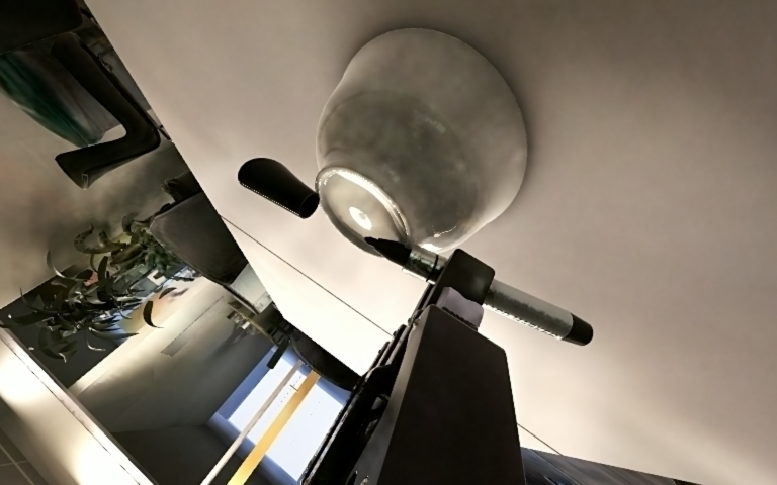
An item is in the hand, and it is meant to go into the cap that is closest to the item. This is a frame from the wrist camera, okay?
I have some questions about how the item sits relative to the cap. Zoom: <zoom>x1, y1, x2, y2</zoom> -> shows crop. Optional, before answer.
<zoom>260, 140, 400, 280</zoom>
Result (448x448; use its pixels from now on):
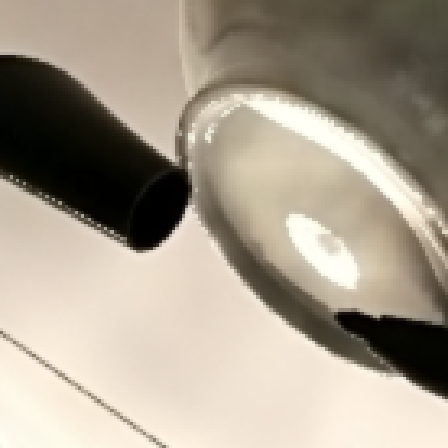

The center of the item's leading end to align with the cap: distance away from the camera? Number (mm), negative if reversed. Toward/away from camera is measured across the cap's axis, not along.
-3.3

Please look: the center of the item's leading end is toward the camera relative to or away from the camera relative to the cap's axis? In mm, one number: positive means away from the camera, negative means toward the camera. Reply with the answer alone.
3.3

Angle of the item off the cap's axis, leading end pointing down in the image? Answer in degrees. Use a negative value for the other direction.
7

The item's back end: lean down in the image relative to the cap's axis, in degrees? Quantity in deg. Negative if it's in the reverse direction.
-7

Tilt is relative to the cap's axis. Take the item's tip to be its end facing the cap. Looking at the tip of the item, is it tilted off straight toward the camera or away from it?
Toward

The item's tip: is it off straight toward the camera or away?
Toward, by 11°.

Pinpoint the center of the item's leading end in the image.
(334, 314)

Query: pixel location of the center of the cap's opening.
(159, 210)

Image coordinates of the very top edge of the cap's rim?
(181, 174)

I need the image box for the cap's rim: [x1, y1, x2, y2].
[130, 172, 187, 246]

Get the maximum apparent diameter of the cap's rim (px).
83 px

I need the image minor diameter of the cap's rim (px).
43 px

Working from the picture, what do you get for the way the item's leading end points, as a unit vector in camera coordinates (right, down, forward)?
[-0.92, -0.40, 0.00]

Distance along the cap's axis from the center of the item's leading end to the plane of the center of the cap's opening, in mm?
33.2 mm

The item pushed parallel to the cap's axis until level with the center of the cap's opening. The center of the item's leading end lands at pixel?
(168, 215)

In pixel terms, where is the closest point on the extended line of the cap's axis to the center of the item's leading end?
(329, 311)

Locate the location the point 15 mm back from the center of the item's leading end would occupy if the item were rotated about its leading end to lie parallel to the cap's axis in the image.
(415, 362)
